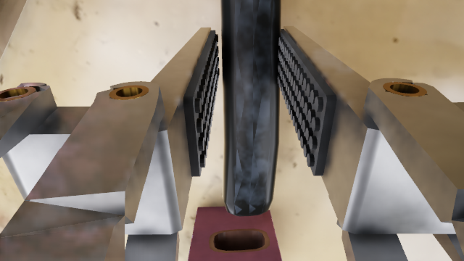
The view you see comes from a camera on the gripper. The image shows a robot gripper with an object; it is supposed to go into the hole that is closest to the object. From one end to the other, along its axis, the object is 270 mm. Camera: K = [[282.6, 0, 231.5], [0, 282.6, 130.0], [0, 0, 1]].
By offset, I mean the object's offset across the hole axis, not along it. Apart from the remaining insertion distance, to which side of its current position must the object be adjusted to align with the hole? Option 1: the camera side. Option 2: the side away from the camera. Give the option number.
1

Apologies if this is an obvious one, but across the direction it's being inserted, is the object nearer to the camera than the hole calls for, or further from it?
further

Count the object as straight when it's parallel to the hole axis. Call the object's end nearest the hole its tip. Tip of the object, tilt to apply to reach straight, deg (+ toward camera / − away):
5°

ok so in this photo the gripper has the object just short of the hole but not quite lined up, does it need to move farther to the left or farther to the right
farther to the left
